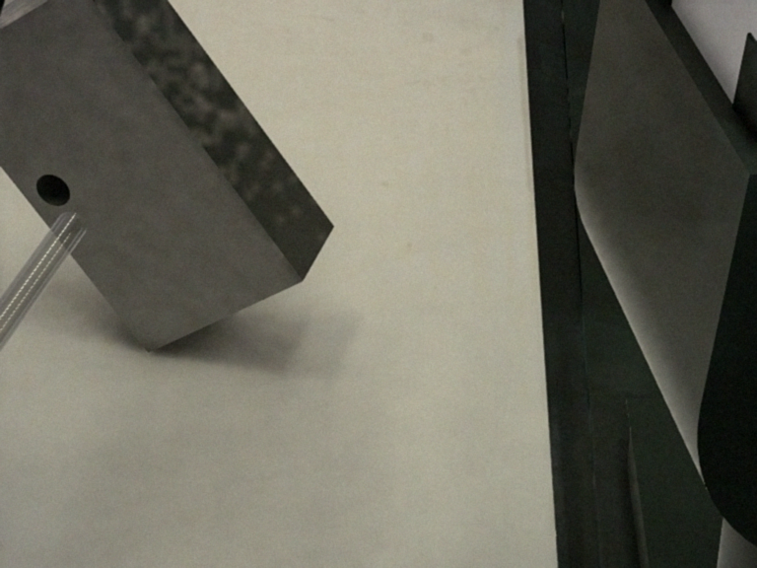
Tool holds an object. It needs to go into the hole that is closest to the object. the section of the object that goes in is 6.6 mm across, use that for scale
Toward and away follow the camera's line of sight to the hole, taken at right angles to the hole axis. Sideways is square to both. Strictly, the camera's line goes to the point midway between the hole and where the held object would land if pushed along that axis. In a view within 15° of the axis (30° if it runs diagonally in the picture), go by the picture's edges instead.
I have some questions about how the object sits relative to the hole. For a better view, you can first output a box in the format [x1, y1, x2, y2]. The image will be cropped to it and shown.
[0, 170, 160, 330]
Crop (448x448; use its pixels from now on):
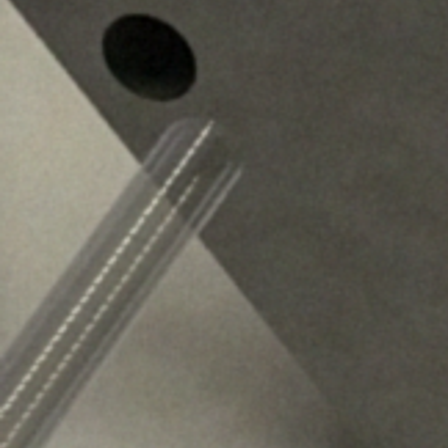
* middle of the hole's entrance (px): (149, 57)
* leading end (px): (203, 153)
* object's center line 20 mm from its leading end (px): (101, 292)
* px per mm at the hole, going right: 12.7
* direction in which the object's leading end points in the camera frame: [0.27, -0.55, 0.79]
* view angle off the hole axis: 41 degrees
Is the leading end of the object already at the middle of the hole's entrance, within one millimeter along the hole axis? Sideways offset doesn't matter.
no
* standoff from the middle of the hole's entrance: 8 mm
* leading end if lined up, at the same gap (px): (108, 108)
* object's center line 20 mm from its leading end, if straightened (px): (98, 290)
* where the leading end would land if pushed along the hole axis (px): (242, 101)
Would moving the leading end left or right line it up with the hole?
left
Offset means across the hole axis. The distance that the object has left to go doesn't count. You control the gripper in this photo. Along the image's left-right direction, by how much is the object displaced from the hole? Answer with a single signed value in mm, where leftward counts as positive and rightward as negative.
-8 mm
